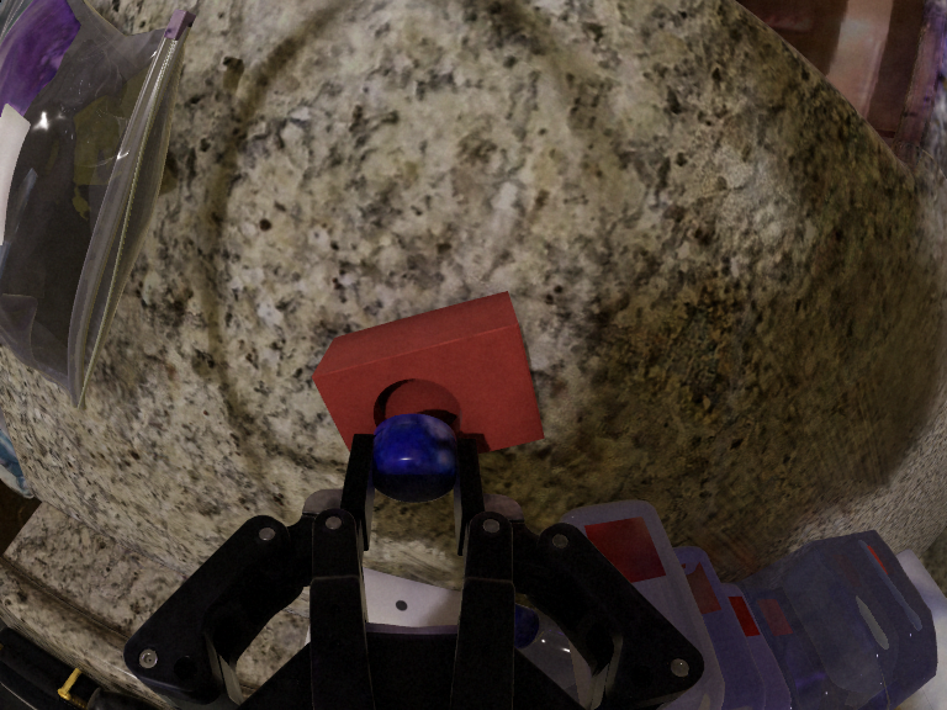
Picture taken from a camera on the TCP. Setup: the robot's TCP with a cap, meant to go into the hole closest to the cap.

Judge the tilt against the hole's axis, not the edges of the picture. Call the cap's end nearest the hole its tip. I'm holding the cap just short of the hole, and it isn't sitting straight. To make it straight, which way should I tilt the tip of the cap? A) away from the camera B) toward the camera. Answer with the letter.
A

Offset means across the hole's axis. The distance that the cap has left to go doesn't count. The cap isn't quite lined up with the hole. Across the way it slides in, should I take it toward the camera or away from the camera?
toward

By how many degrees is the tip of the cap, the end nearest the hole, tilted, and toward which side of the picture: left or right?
4° to the left

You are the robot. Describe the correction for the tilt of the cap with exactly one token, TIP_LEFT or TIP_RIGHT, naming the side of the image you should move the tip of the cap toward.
TIP_RIGHT

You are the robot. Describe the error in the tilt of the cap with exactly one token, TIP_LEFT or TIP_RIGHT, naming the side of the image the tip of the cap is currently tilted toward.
TIP_LEFT
